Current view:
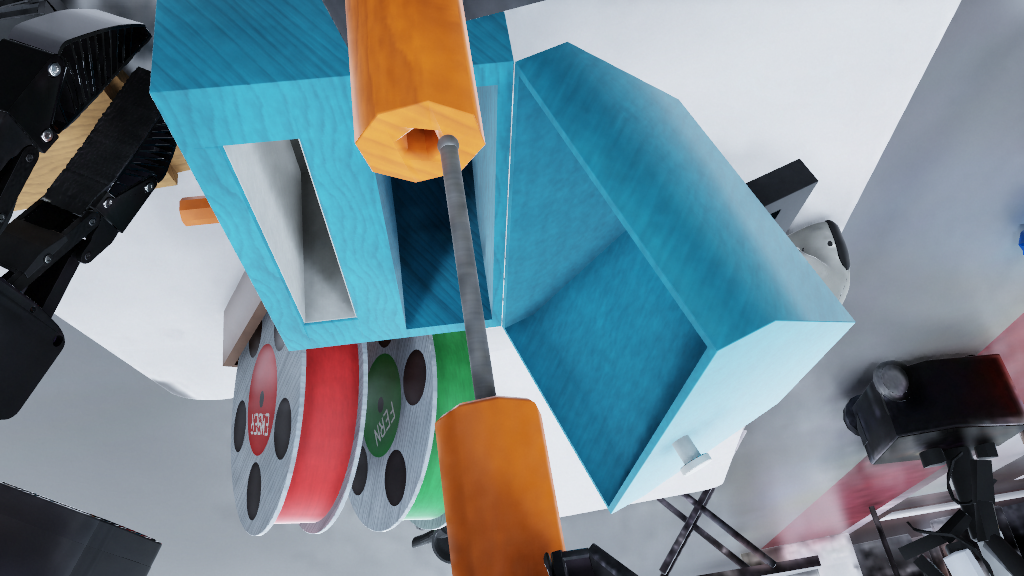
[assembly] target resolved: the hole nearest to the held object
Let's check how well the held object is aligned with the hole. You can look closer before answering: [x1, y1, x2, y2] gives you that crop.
[220, 0, 630, 410]
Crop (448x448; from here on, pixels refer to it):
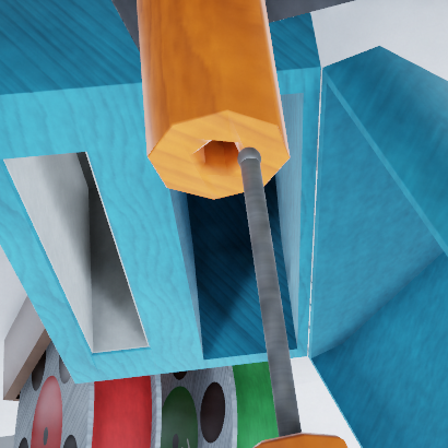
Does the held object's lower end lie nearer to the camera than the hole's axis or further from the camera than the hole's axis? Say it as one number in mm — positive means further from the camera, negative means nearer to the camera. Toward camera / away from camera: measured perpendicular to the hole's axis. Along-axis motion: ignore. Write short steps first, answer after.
Leading end at [247, 149], hole at [220, 158]
Gap along the axis ≈ 7.6 mm
Pushed straight in, it lands at [242, 110]
Its miss has a component of 45.3 px nearer to the camera
Scale that way ≈ 4.01 px/mm
Offset = 45.3 / 4.01 = 11.3 mm
Final answer: -11.3
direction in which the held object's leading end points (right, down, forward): [-0.15, -0.88, 0.45]
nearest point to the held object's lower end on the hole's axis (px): [224, 196]
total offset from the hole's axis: 12.2 mm
